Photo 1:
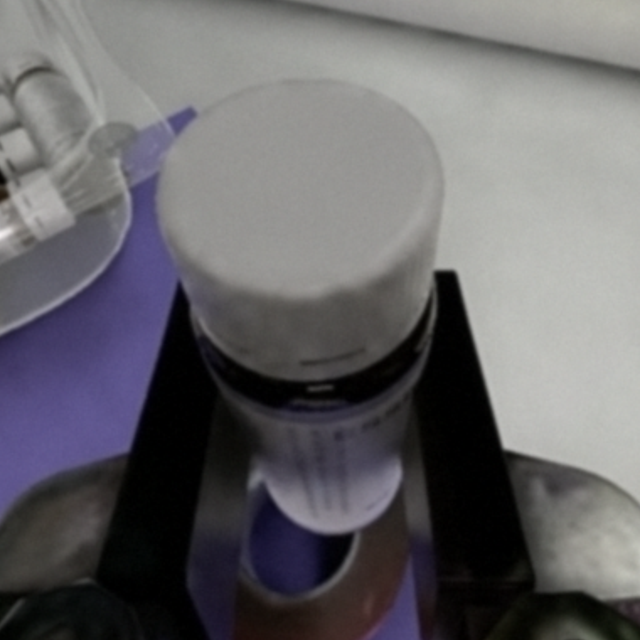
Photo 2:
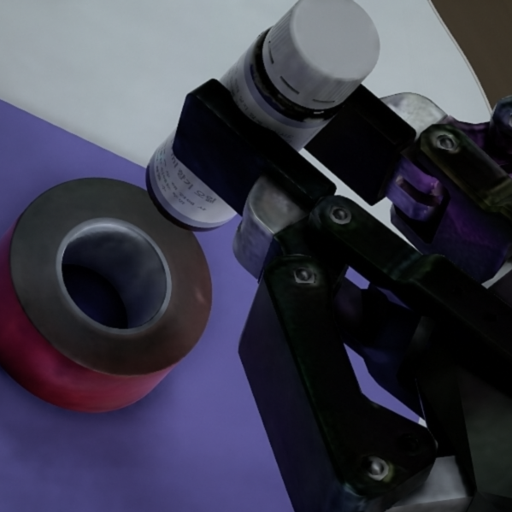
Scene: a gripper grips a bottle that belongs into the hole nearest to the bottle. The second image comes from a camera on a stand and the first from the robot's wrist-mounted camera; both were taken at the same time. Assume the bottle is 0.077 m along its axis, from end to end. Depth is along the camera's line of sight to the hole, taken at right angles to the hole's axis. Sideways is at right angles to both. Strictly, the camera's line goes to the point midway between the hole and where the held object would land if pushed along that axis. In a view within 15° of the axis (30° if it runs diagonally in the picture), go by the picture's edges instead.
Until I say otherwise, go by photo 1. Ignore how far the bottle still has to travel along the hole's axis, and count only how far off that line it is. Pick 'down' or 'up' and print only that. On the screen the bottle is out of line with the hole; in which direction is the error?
up

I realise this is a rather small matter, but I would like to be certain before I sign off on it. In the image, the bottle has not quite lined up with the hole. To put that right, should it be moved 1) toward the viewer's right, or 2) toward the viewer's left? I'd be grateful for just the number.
2
